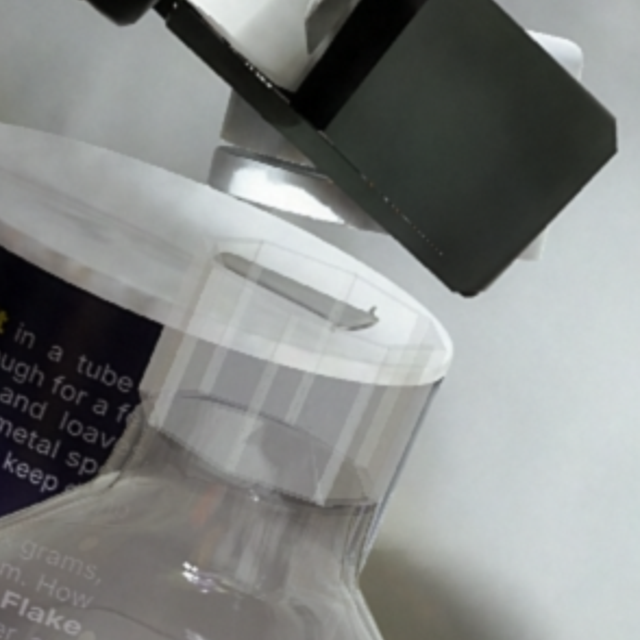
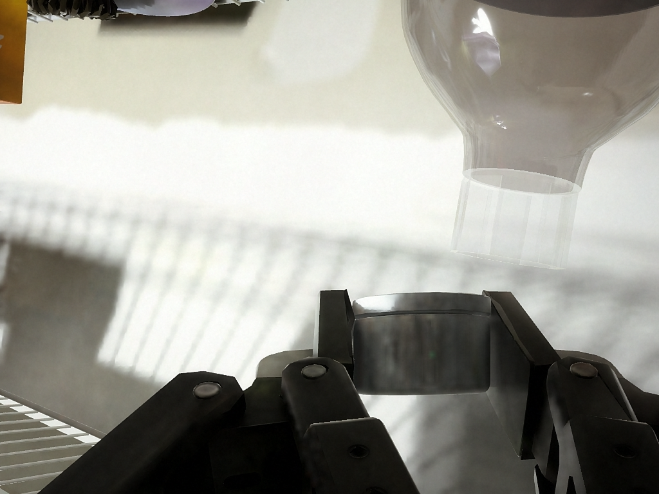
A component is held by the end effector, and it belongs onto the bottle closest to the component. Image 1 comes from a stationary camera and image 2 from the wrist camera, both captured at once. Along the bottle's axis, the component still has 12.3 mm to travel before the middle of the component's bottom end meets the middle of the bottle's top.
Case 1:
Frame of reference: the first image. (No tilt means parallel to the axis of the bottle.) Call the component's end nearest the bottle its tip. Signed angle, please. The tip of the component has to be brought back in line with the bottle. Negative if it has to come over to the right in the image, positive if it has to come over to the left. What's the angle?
10°

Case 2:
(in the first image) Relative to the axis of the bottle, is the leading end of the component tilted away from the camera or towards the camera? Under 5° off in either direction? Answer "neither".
Towards

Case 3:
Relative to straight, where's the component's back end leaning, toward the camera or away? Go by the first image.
It's leaning away from the camera.

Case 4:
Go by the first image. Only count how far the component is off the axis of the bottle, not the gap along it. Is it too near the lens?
Yes

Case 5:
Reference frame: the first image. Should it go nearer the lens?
No
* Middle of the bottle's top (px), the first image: [325, 291]
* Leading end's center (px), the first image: [374, 223]
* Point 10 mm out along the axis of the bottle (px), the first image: [363, 200]
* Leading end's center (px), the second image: [420, 300]
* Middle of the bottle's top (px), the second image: [505, 260]
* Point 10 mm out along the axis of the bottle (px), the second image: [497, 303]
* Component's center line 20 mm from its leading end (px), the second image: [423, 390]
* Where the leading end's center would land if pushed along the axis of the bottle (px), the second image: [430, 246]
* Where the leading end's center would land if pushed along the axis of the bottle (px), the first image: [324, 341]

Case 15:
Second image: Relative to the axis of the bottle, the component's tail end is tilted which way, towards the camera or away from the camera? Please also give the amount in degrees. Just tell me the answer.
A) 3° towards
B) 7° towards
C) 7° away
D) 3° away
B

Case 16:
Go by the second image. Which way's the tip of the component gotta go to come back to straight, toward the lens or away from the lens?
Toward
